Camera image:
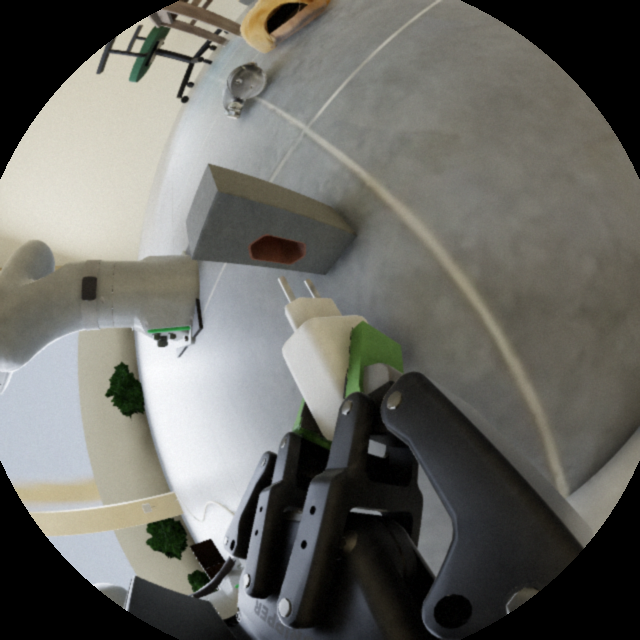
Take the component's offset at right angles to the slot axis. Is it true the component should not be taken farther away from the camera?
Yes
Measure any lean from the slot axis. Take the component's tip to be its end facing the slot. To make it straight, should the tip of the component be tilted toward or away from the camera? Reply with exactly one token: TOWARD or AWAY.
AWAY
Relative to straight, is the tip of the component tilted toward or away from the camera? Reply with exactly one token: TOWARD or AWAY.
TOWARD
